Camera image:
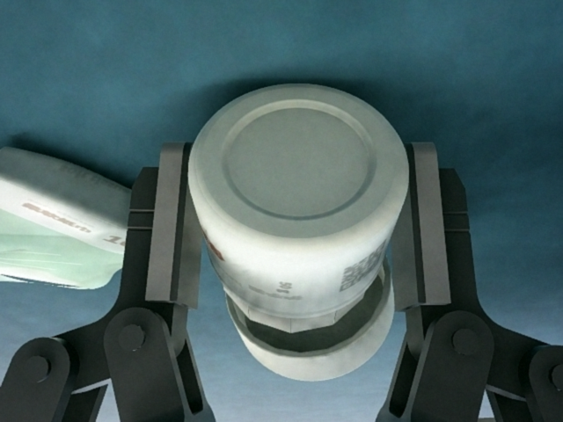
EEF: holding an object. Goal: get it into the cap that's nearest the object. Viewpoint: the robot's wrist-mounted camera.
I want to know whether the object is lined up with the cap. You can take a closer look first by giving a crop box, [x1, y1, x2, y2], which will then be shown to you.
[110, 50, 450, 390]
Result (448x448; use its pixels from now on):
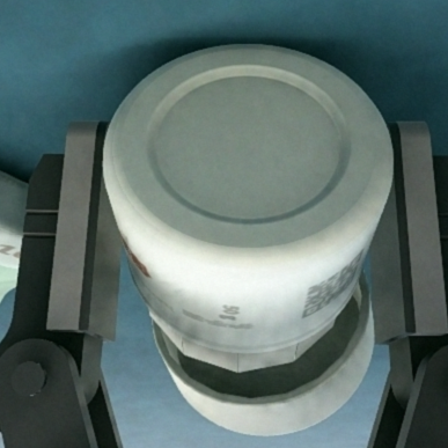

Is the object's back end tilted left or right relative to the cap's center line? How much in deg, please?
right, 9°

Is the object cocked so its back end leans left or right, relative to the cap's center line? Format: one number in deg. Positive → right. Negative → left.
9

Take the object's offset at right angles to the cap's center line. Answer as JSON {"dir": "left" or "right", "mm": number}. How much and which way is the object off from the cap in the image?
{"dir": "left", "mm": 1.2}

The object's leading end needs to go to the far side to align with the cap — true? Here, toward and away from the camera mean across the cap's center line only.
no

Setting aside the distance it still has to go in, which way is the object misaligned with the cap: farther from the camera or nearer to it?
Farther

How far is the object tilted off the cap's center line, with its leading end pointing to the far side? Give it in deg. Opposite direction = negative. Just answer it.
7

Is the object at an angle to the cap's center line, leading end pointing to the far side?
yes
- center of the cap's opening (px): (257,298)
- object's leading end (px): (243,273)
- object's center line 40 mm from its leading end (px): (246,170)
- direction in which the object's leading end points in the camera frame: [0.01, 0.54, 0.84]
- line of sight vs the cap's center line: 30°
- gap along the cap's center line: 6.4 mm
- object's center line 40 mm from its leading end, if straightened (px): (205,159)
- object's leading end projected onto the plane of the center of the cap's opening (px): (248,287)
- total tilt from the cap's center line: 11°
